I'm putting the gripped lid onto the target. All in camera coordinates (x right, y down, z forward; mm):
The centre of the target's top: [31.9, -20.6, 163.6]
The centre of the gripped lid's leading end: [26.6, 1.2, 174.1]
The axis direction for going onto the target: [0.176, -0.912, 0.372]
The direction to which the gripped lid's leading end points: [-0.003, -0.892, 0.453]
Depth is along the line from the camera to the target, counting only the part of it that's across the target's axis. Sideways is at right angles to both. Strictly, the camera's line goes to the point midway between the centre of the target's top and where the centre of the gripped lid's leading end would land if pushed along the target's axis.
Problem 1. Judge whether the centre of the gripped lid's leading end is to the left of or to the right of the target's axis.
left

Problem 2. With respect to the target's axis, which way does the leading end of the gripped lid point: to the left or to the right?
left

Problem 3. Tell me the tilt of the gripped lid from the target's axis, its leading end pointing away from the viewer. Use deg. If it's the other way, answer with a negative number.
4

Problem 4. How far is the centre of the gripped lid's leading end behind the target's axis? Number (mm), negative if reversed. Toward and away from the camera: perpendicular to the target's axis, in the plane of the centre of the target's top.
17.7
